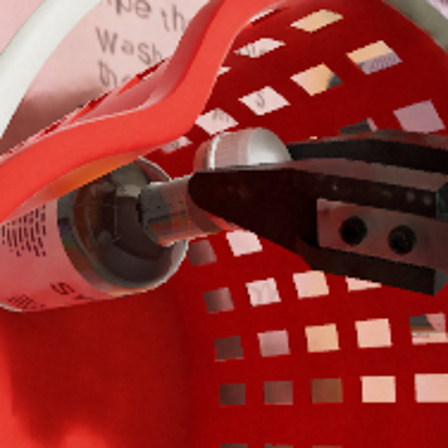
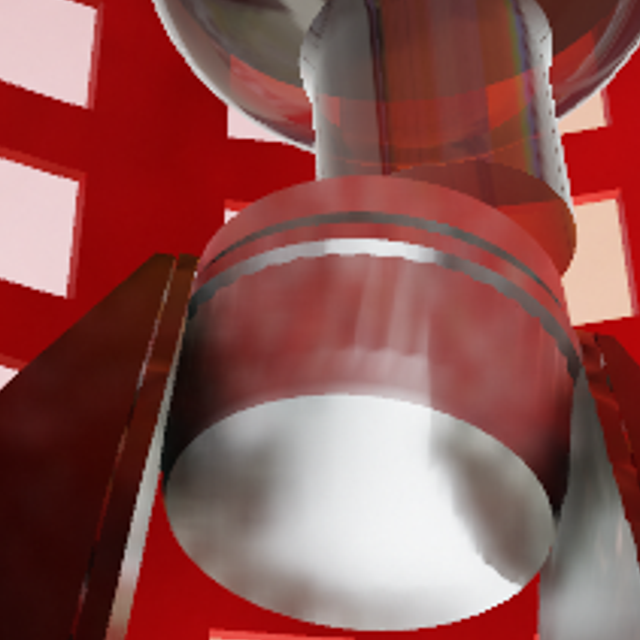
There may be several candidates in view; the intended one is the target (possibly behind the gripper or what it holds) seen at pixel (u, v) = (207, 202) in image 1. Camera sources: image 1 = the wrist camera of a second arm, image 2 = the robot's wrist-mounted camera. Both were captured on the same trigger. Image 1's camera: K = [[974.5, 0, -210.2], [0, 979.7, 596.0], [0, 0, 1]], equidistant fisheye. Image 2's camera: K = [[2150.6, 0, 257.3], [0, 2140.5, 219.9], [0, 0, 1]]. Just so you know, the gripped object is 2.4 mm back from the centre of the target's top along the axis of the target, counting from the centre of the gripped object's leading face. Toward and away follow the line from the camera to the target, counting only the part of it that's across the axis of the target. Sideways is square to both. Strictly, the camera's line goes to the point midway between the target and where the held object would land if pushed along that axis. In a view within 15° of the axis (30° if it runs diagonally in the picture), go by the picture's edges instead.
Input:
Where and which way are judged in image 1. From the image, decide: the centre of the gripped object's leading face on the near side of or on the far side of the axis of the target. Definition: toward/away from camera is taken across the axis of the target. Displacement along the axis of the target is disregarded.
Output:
far side

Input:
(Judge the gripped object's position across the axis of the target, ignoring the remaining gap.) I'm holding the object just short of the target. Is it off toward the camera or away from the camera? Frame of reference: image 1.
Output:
It's off away from the camera.

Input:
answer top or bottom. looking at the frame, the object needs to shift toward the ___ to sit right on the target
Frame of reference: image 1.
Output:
bottom

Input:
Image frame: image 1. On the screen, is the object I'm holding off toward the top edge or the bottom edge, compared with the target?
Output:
top

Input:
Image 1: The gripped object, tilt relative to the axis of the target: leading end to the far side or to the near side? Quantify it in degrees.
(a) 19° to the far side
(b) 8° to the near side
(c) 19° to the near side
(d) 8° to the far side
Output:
b
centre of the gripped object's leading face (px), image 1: [220, 186]
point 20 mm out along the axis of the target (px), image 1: [272, 188]
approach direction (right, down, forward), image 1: [-0.37, -0.15, 0.92]
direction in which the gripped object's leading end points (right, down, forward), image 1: [-0.48, -0.07, 0.87]
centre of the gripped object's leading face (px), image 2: [379, 305]
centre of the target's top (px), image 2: [449, 249]
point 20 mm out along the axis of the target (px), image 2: [485, 542]
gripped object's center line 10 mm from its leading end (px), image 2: [365, 443]
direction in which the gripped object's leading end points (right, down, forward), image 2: [0.11, -0.71, 0.70]
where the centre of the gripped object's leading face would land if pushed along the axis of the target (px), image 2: [376, 274]
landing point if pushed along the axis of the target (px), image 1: [213, 188]
